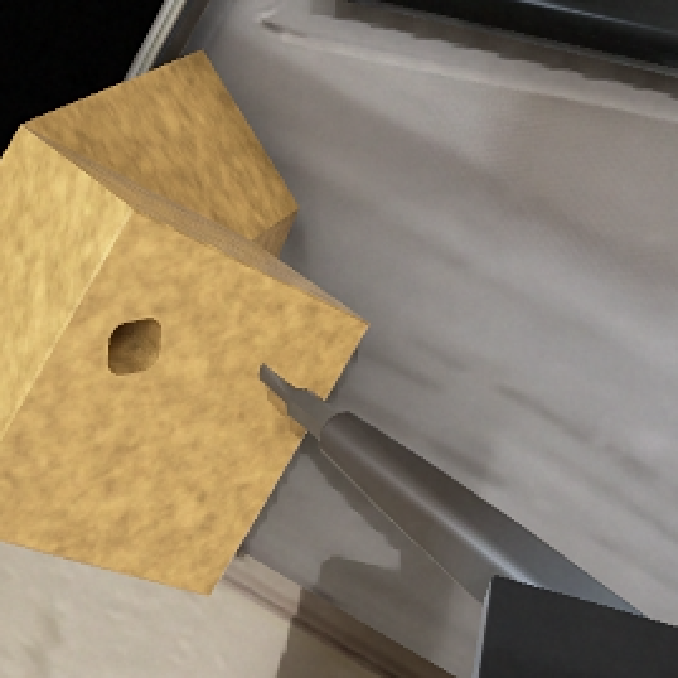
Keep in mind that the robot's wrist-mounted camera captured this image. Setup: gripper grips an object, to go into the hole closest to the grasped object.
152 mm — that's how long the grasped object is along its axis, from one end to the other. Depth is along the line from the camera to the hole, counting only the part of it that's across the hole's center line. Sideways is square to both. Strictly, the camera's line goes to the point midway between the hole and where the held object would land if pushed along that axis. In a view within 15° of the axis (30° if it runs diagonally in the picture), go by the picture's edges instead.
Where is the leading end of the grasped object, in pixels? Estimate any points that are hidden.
[260, 370]

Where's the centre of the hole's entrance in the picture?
[134, 346]

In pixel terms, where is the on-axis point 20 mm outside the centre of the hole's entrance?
[204, 408]

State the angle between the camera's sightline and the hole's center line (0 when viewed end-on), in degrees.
39°

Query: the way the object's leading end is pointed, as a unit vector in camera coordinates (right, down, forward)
[-0.67, -0.47, 0.58]

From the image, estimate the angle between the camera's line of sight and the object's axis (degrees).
55°

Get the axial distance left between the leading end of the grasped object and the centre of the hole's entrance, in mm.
28.1 mm

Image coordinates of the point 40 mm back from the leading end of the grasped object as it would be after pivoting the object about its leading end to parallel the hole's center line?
[452, 526]

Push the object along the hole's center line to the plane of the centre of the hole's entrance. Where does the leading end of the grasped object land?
[155, 285]

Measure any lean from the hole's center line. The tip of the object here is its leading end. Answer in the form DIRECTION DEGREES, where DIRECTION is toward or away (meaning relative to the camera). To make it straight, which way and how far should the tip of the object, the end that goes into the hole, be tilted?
away 12

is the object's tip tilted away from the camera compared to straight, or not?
no
